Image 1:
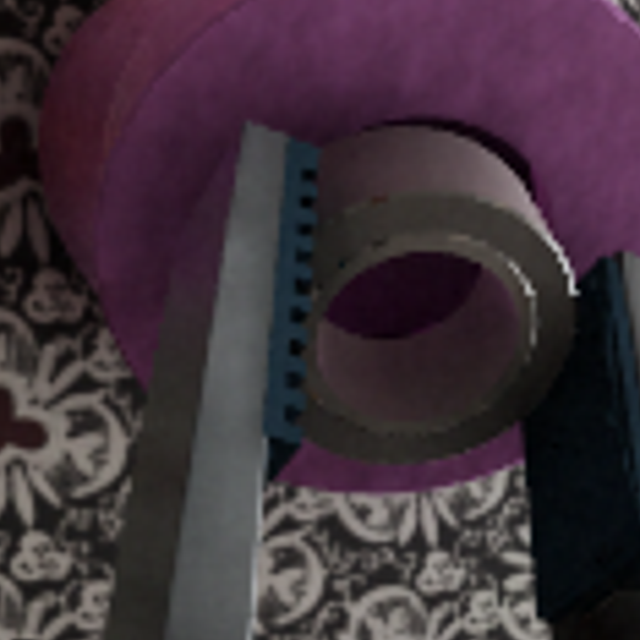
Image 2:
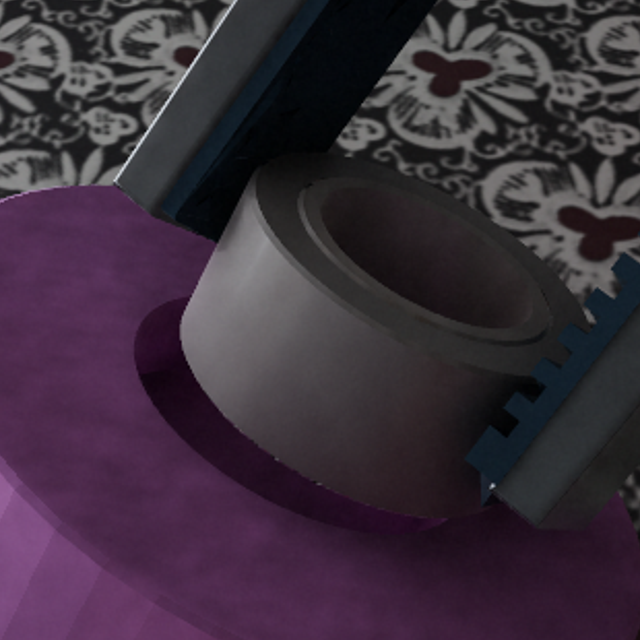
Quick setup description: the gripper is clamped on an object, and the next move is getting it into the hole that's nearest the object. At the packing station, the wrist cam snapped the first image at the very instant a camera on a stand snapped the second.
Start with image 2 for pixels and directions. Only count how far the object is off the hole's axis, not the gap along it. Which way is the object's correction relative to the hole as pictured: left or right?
Left

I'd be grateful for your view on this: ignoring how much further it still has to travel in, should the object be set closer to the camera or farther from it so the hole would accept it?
farther
